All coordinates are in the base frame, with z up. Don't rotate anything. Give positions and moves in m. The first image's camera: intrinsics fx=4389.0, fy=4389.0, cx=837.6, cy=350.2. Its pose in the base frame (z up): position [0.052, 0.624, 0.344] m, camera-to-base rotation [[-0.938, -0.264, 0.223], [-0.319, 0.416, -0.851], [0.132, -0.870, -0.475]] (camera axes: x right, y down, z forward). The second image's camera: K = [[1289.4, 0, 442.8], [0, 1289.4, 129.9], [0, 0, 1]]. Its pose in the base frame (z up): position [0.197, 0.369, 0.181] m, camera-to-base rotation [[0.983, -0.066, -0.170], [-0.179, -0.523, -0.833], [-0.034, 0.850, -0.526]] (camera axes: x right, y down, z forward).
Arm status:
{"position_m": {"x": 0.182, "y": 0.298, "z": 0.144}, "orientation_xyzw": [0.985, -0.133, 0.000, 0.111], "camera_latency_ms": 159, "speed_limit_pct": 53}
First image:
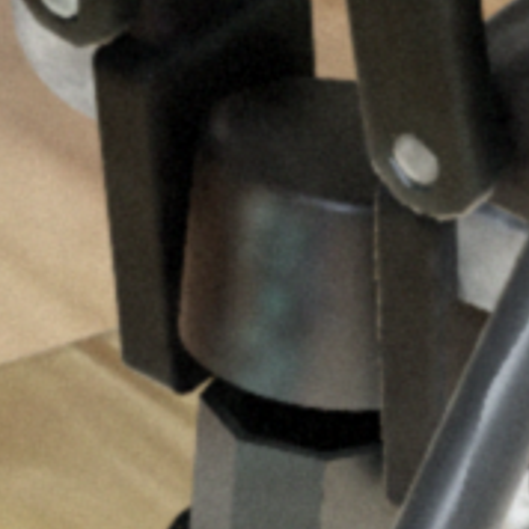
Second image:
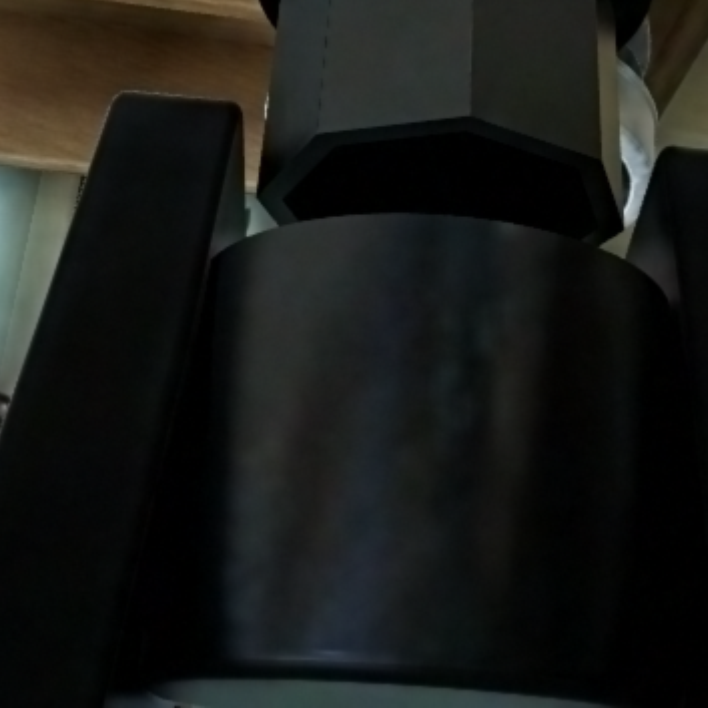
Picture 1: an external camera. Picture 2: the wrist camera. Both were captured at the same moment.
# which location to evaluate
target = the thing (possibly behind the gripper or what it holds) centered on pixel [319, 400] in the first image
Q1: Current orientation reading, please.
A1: [0.985, -0.133, 0.000, 0.111]
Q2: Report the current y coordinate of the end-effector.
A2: 0.298
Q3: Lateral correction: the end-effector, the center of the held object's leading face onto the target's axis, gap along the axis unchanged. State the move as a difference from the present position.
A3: {"x": 0.000, "y": -0.001, "z": 0.000}
